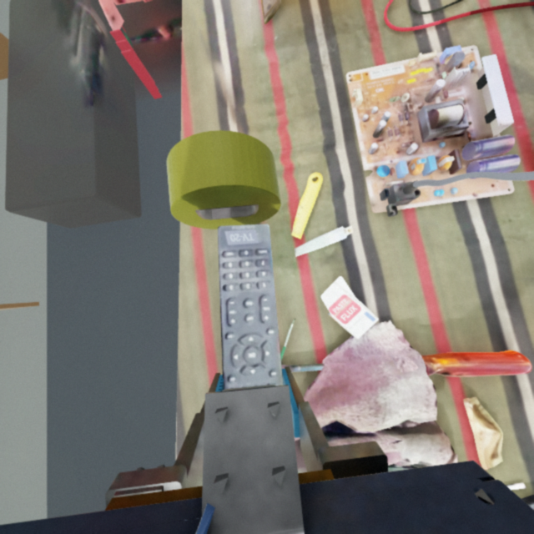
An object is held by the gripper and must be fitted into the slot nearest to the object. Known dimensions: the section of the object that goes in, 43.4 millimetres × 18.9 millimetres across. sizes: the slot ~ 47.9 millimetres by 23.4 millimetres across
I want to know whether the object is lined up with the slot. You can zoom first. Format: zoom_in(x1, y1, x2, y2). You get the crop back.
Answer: zoom_in(60, 150, 310, 400)
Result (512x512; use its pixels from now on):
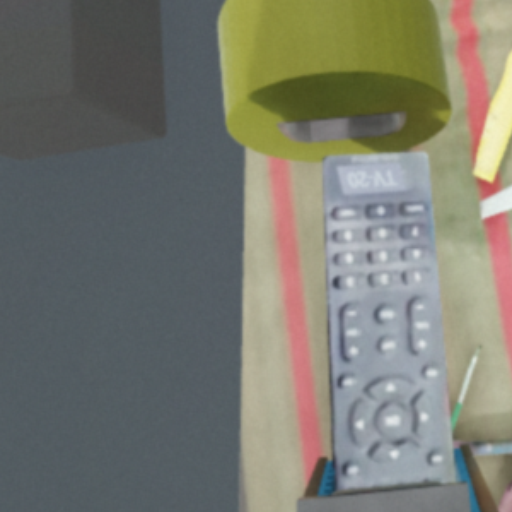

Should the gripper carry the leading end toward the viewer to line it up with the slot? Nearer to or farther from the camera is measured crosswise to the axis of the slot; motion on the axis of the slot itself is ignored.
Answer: no

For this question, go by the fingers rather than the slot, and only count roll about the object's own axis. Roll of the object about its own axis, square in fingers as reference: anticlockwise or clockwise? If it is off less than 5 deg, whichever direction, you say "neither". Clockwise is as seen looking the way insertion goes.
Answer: neither

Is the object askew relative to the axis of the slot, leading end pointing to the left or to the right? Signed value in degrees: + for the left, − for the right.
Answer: -3

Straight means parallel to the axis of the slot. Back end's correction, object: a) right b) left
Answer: a
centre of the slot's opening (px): (345, 128)
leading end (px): (375, 159)
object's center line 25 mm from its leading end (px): (379, 217)
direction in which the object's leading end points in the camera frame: [-0.07, -0.99, 0.11]
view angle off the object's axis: 72 deg
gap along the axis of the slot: 17.6 mm
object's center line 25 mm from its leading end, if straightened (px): (382, 217)
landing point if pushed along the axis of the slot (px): (370, 120)
